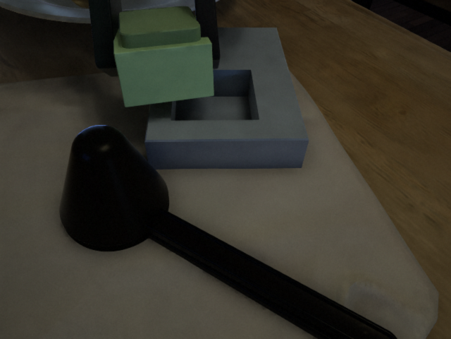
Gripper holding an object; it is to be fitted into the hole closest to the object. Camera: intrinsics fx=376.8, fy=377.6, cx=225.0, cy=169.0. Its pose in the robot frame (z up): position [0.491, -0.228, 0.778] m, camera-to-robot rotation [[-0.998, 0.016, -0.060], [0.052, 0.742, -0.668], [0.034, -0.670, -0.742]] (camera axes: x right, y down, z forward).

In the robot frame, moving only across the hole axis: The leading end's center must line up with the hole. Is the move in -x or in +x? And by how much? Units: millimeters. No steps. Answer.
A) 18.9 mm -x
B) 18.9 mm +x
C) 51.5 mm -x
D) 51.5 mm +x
A
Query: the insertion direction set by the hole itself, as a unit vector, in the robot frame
[0.00, 0.00, -1.00]
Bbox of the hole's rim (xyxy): [170, 69, 259, 120]
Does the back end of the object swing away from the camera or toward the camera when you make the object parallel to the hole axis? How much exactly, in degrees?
Toward, 10 deg
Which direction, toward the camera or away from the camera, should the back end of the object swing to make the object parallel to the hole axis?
Toward
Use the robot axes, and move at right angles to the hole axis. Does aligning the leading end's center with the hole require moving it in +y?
No
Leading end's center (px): (165, 82)
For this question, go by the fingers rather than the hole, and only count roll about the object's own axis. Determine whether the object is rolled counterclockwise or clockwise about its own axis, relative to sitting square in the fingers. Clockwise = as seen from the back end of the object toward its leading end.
Counterclockwise
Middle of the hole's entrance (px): (214, 93)
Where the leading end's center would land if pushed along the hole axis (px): (166, 95)
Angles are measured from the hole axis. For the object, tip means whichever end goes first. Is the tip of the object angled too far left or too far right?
Too far right
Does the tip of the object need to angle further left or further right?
Further left
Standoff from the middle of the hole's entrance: 6.1 mm
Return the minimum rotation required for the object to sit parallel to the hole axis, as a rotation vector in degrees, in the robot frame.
[-10, -2, 0]
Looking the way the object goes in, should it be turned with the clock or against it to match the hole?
With it
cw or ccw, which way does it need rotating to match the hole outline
cw
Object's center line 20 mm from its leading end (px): (158, 30)
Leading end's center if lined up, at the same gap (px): (214, 80)
